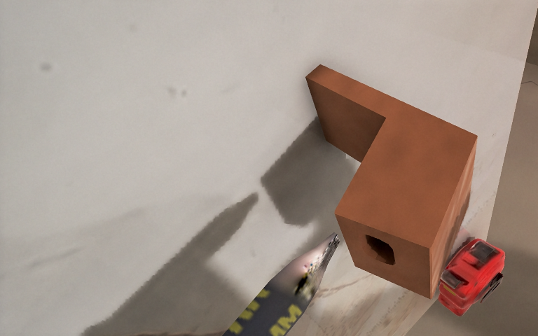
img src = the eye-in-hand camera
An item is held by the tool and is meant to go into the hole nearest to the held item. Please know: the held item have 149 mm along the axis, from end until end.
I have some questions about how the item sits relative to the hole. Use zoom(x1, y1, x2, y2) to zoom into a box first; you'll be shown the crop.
zoom(170, 56, 450, 336)
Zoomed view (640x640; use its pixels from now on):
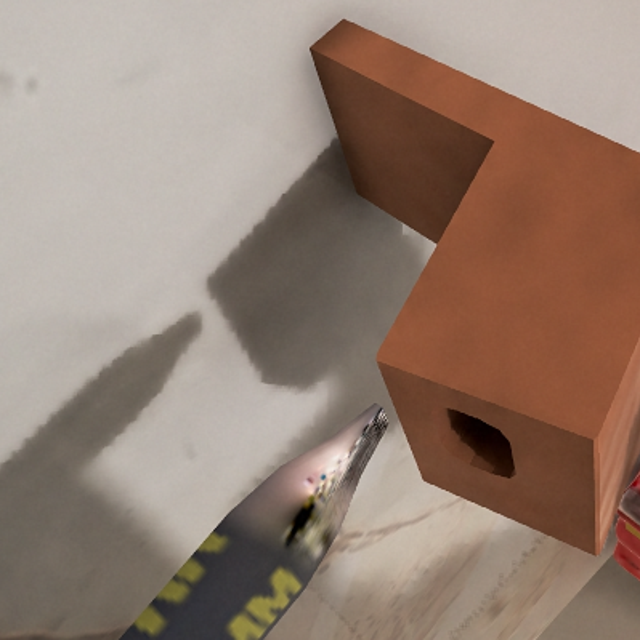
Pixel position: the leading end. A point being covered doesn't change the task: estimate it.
[382, 413]
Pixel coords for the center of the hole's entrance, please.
[473, 443]
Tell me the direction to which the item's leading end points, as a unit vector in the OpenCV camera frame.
[0.67, -0.69, 0.26]
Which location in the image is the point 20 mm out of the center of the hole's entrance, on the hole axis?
[395, 606]
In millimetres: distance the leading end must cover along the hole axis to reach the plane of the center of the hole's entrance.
4 mm
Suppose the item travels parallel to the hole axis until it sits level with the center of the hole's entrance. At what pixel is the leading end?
[398, 382]
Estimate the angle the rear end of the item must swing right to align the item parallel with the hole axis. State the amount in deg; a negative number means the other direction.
11
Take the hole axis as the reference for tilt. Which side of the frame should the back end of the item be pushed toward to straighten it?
Right
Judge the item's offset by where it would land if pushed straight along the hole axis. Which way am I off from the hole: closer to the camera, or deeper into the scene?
Closer to the camera.
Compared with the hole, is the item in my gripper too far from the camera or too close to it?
It's too close to the camera.
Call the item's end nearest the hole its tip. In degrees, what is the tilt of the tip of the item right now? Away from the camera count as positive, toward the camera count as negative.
-4°
